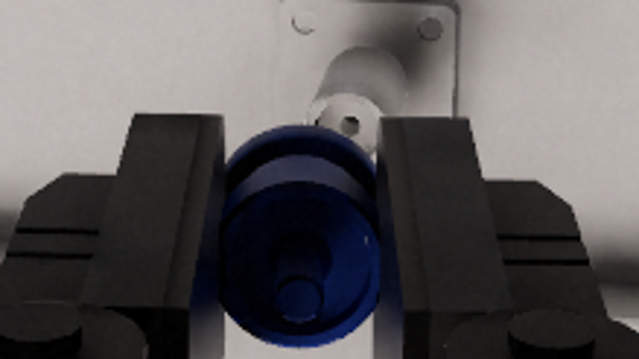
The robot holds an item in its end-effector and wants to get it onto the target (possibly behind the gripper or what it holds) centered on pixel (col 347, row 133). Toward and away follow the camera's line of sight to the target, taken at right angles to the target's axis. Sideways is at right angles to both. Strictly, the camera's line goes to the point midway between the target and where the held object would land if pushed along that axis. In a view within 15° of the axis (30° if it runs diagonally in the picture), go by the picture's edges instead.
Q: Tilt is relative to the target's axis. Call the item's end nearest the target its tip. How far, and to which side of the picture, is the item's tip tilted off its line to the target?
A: 6° to the left
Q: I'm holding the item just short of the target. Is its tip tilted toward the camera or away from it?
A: Away from the camera.
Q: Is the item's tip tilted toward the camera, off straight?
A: No.
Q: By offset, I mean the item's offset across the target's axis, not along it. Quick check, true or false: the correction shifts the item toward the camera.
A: False
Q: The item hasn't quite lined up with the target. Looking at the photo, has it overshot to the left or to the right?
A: It has overshot to the left.
